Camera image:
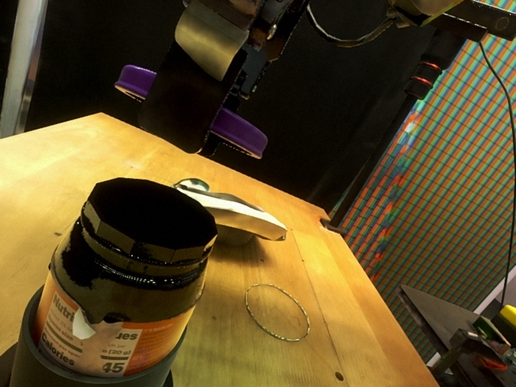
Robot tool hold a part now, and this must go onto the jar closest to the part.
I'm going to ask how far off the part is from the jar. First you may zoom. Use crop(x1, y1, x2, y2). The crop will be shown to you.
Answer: crop(20, 40, 340, 360)
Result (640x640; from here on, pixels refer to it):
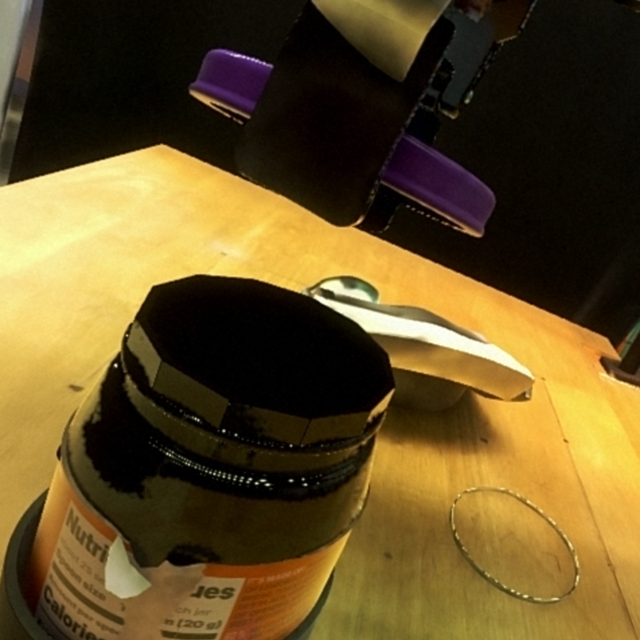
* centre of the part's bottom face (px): (345, 171)
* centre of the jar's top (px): (278, 337)
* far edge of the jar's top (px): (297, 290)
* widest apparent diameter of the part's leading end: 329 px
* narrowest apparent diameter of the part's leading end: 13 px
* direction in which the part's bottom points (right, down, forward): [-0.43, 0.90, 0.07]
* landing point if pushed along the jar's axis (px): (280, 332)

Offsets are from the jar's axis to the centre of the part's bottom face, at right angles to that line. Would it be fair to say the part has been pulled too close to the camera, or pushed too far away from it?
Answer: pushed

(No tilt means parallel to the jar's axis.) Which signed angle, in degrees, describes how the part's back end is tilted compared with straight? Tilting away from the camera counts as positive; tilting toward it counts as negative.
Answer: +13.5°

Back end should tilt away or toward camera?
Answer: toward

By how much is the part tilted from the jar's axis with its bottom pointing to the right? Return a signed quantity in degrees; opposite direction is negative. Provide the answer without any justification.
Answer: -2.8

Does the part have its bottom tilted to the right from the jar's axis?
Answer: no
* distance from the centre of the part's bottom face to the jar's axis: 2.8 mm
